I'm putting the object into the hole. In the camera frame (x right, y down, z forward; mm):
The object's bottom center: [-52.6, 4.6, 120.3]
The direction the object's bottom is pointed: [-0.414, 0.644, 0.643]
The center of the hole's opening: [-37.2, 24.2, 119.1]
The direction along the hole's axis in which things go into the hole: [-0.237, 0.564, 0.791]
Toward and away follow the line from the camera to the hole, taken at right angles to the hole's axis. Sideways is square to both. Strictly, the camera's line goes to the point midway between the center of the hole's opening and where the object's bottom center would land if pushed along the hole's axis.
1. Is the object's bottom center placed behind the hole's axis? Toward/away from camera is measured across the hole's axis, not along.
yes
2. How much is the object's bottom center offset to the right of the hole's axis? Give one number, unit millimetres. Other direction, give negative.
-11.5
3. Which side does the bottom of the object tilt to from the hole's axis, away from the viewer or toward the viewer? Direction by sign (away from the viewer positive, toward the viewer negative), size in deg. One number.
-5
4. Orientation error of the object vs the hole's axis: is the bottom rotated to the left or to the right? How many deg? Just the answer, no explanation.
13 degrees left
